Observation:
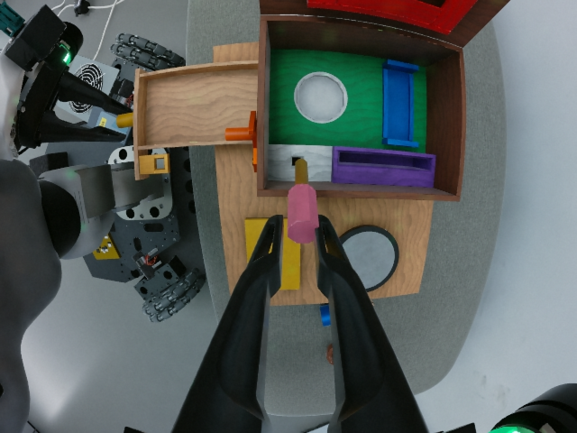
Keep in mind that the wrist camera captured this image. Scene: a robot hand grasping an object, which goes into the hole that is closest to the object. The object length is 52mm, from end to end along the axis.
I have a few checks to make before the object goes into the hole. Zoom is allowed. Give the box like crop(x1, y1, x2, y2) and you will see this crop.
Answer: crop(260, 110, 360, 210)
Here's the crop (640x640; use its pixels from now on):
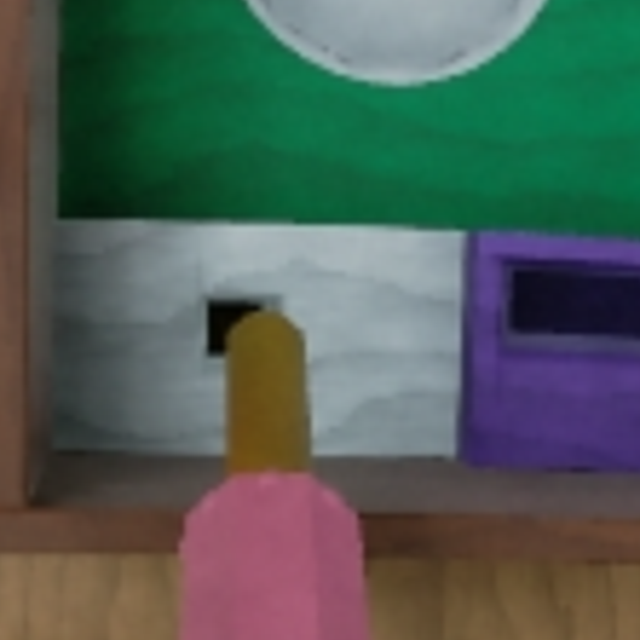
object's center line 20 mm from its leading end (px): (269, 463)
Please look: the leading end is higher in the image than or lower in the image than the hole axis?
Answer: higher
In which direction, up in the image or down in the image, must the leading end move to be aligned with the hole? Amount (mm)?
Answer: down, 3.1 mm
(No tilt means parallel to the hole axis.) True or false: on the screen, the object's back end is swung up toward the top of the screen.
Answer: False
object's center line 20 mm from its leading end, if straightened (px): (286, 344)
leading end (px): (265, 328)
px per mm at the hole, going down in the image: 9.3
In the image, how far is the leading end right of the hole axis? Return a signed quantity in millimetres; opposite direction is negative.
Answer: -0.5
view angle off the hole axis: 5 deg
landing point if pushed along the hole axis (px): (235, 306)
